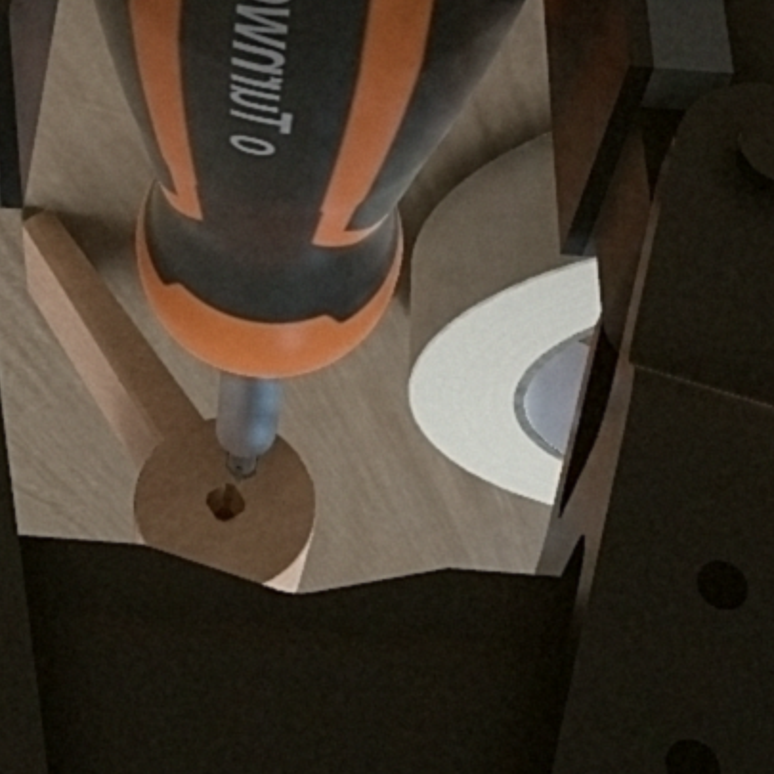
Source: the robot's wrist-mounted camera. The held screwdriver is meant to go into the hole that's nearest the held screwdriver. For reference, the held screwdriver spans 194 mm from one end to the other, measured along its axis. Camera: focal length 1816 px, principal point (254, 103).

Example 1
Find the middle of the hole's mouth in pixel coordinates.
(225, 502)
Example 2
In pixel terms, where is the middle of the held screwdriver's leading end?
(240, 477)
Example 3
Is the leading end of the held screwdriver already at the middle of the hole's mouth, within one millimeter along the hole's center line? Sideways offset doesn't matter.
no
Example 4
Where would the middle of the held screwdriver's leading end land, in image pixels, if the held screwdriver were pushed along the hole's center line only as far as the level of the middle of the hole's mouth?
(237, 493)
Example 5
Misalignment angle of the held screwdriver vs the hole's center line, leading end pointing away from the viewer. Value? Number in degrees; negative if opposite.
1
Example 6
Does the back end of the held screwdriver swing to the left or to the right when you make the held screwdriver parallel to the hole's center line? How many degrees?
right, 1°
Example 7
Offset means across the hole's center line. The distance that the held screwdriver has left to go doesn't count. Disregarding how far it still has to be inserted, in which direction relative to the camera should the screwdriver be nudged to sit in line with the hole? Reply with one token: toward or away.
toward
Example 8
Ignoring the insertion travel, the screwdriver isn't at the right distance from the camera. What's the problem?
It's too far from the camera.
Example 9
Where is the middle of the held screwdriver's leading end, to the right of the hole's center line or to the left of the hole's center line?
right
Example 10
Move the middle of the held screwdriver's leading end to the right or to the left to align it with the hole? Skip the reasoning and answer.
left
